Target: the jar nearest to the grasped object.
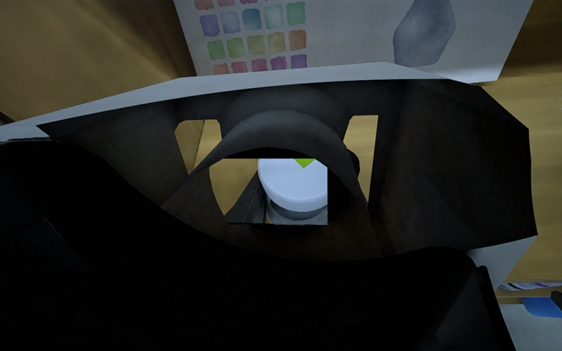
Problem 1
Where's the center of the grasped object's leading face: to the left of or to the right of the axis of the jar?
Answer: right
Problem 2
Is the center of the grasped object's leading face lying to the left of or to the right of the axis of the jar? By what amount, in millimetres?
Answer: 2.7 mm right
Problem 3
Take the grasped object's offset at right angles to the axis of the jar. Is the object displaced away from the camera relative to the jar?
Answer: Yes
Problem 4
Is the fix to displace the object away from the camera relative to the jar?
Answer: No
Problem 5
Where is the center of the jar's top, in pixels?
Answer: (298, 189)
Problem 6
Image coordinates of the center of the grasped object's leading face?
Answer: (301, 173)
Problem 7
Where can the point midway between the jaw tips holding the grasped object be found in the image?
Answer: (302, 173)
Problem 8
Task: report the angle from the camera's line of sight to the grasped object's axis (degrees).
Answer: 29
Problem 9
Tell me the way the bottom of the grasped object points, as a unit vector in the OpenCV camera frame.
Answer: [0.12, 0.48, 0.87]
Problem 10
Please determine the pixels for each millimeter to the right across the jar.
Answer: 1.7
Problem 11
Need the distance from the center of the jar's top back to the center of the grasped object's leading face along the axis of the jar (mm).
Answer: 10.8
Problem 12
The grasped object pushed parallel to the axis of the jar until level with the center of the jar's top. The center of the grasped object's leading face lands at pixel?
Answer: (302, 182)
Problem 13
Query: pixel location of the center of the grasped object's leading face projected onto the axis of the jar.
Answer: (297, 181)
